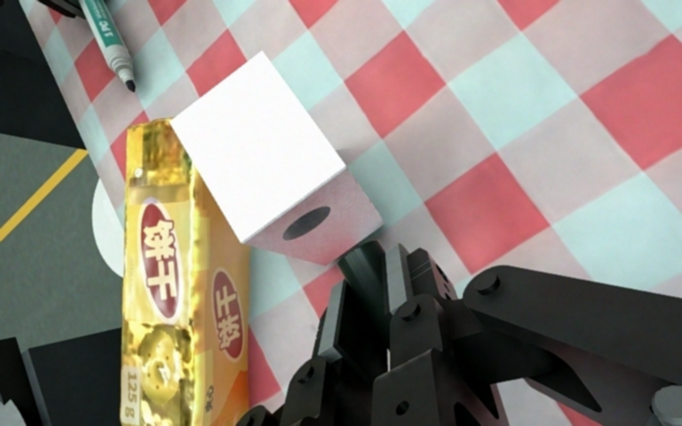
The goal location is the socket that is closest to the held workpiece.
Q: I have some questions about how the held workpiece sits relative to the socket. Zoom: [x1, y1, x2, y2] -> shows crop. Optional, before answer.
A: [270, 140, 460, 330]
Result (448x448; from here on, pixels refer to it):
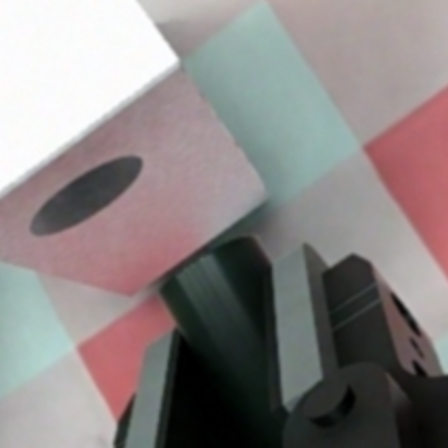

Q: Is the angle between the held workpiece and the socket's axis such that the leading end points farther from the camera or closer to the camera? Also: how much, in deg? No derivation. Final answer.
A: Closer, 1°

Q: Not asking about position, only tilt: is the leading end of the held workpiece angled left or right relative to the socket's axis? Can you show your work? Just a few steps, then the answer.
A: Leading end at [206, 263]
10 mm back along its center line: [243, 325]
If it were straight, that would be at [246, 322]
The difference has a component of 4.5 px left
At about 7.26 px/mm, that's 4.5 / 7.26 = 0.6 mm
Its rear end leans asin(0.6 / 10) = 3° that way, so its leading end points right
Answer: Right
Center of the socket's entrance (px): [87, 196]
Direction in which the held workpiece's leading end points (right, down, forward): [-0.50, -0.82, 0.27]
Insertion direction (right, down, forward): [-0.55, -0.79, 0.28]

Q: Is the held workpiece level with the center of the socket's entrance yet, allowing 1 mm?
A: No
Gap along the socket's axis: 17.7 mm
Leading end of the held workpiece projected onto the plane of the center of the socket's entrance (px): [138, 164]
